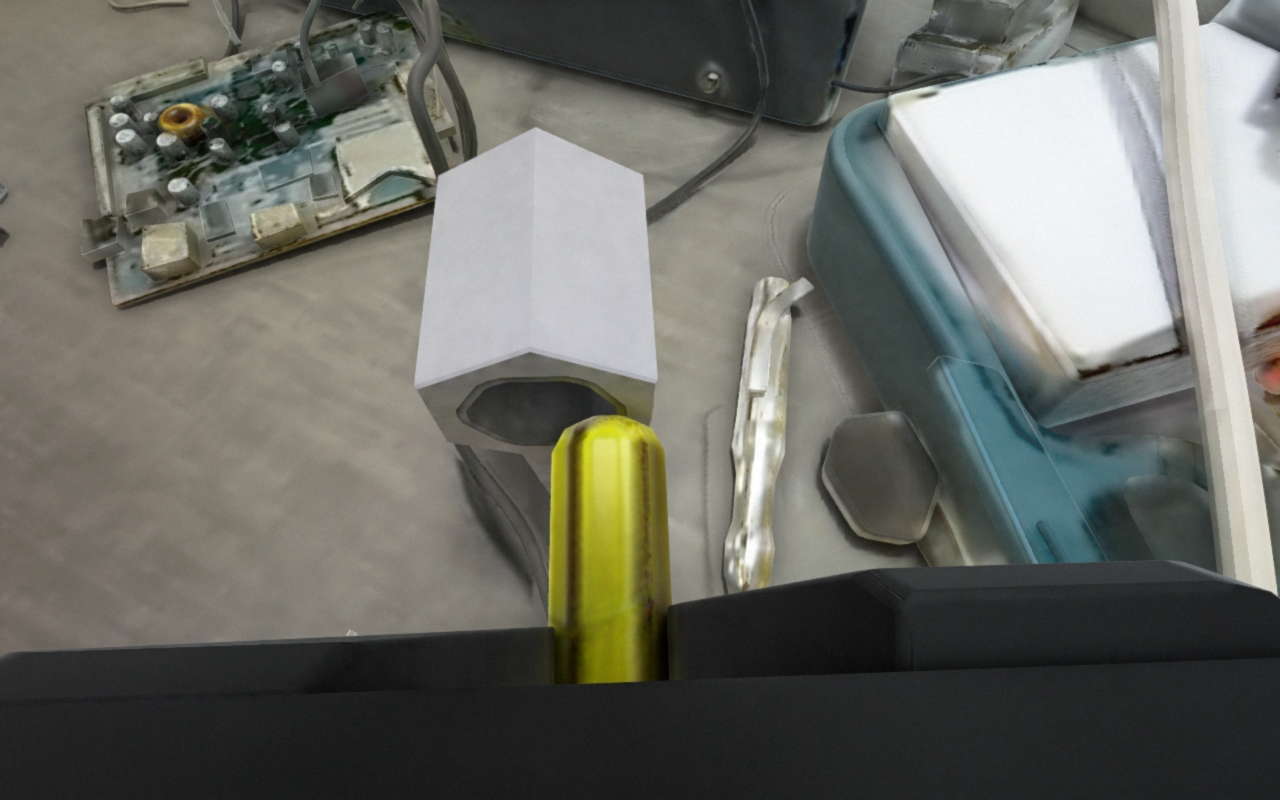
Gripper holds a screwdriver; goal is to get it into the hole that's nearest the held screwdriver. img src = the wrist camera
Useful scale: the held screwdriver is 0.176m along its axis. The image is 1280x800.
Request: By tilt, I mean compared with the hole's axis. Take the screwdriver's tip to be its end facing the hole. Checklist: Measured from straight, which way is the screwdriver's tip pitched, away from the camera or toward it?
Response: The tip is pitched 13° toward the camera.
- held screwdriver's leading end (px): (607, 419)
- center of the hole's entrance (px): (543, 415)
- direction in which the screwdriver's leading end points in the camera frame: [-0.04, -0.97, 0.22]
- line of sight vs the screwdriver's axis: 79 degrees
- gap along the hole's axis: 1.1 mm
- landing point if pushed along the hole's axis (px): (606, 413)
